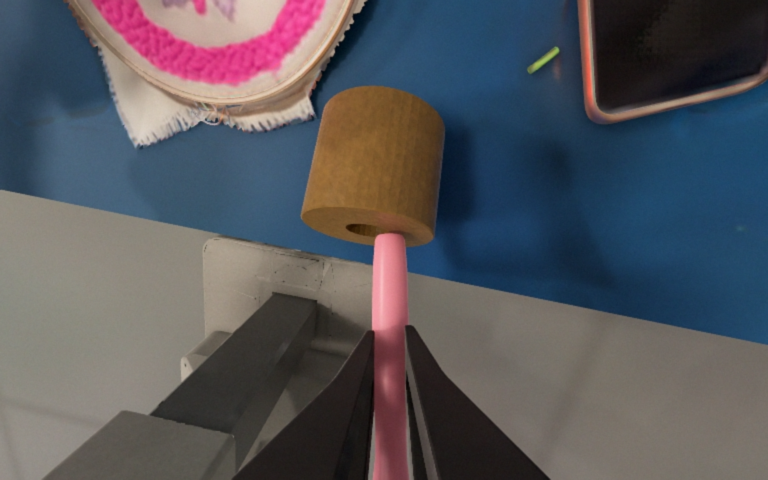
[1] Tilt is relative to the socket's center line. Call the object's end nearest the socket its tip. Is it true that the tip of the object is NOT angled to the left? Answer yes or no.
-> no
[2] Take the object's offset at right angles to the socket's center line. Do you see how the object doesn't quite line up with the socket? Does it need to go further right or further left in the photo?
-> It needs to go further left.
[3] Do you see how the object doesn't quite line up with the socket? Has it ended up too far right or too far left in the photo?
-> It's ended up too far right.
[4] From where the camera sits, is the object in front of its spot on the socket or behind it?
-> in front
